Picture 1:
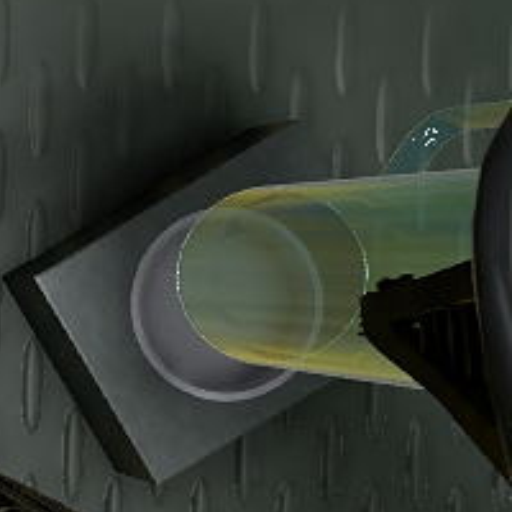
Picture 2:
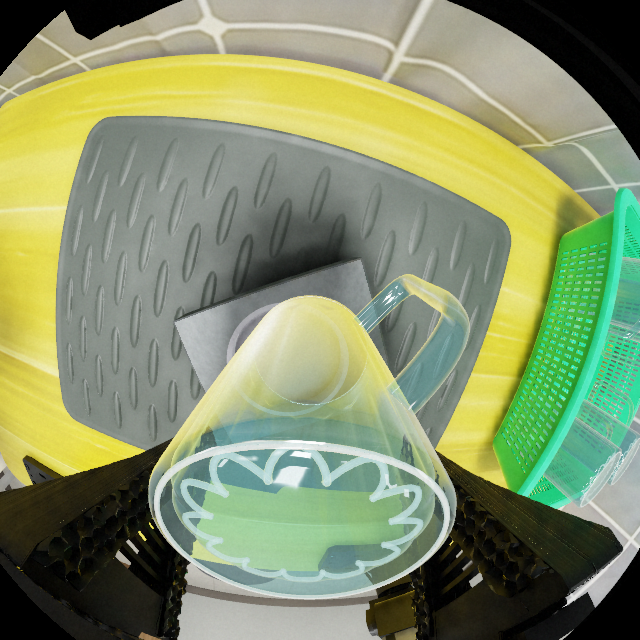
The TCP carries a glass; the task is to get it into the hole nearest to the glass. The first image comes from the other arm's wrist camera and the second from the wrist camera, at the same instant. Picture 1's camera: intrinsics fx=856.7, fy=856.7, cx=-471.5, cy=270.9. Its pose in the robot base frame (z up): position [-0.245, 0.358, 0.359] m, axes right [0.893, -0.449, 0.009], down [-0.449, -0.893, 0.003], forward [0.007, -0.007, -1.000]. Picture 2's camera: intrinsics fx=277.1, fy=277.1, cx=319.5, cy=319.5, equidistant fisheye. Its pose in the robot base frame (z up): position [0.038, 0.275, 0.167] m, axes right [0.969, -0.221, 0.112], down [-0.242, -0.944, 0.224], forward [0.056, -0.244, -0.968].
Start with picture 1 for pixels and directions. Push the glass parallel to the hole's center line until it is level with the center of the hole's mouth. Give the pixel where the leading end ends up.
(255,275)
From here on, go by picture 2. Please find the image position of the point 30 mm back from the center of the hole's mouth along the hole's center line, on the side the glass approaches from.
(288,383)
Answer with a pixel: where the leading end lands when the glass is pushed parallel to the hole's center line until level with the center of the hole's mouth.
(309,350)
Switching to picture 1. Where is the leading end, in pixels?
(270,275)
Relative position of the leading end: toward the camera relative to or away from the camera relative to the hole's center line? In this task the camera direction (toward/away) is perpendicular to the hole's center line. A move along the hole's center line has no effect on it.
away
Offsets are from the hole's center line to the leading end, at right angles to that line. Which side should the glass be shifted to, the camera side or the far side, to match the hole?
The camera side, 12 mm.
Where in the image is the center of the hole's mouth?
(227,304)
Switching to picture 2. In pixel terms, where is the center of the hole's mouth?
(287,363)
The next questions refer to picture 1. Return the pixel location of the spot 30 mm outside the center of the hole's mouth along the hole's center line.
(289,307)
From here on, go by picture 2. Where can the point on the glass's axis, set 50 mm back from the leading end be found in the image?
(308,389)
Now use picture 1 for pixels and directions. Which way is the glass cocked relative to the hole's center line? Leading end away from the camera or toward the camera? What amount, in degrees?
away, 6°
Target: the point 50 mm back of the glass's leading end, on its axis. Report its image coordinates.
(376,279)
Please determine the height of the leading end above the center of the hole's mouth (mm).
7 mm
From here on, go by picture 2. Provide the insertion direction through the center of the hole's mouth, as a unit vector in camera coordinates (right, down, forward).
[-0.11, -0.22, 0.97]
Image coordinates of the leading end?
(310,354)
